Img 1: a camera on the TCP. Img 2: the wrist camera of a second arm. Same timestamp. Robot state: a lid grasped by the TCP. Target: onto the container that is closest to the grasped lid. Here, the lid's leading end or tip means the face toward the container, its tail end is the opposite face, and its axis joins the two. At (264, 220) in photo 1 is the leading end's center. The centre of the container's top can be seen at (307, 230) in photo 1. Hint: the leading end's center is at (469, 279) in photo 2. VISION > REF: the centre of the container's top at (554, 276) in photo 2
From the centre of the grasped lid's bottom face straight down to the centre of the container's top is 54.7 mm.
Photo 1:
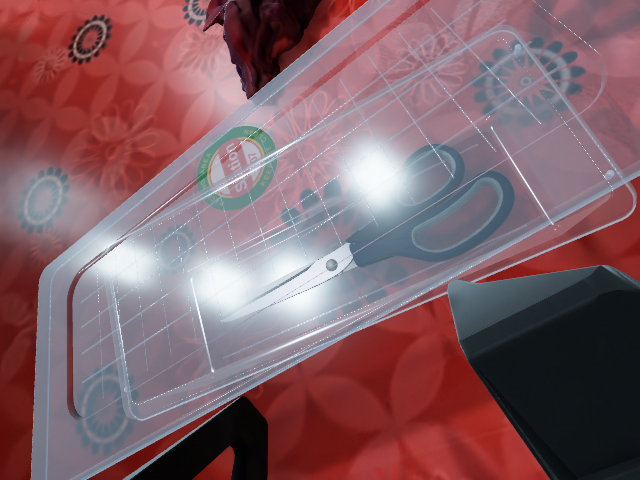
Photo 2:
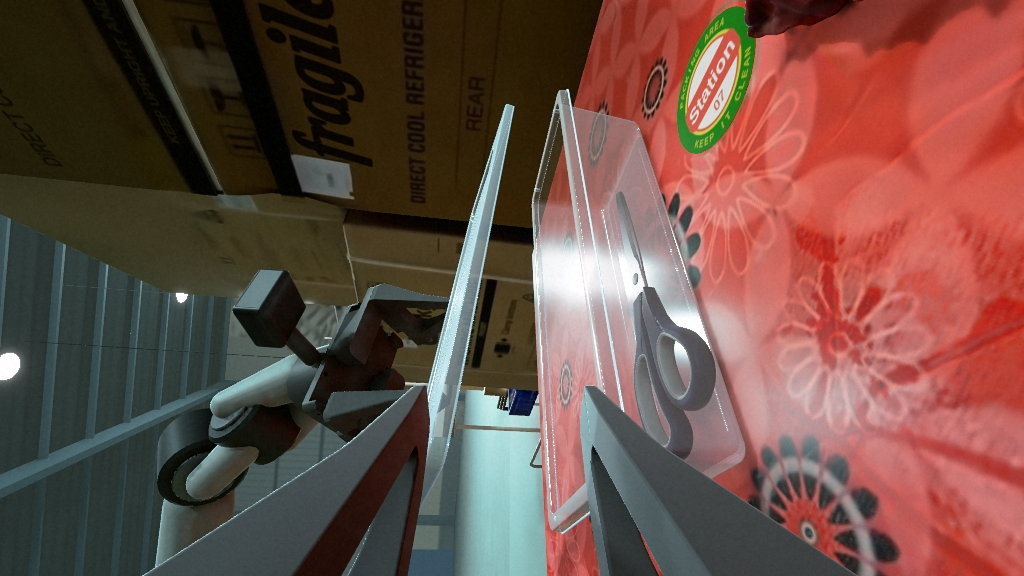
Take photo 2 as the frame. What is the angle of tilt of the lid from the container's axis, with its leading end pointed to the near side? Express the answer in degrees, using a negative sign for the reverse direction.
-2.3
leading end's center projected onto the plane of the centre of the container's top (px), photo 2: (550, 286)
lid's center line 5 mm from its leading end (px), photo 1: (256, 215)

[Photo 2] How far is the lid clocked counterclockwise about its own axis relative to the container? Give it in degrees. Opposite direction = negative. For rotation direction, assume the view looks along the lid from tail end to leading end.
+4.3
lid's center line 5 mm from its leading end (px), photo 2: (462, 277)
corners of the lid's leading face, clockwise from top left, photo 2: (515, 102), (445, 463), (401, 543), (478, 215)
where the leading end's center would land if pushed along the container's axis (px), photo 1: (313, 250)
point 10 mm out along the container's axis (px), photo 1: (300, 225)

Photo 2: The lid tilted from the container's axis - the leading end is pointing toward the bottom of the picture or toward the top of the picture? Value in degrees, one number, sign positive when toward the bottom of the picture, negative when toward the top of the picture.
+11.0

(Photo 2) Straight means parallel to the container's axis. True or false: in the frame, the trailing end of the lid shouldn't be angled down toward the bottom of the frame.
False

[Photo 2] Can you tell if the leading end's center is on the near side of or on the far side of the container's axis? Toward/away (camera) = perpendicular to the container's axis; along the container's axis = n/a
far side

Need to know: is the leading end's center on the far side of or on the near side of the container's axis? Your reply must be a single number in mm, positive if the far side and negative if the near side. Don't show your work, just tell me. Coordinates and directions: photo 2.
+10
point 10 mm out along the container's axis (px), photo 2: (539, 275)

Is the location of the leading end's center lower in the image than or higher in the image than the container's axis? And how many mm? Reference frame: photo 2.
7 mm lower

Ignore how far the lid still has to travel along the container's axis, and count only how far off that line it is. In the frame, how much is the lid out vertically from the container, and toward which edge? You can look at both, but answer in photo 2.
7 mm, toward the bottom edge
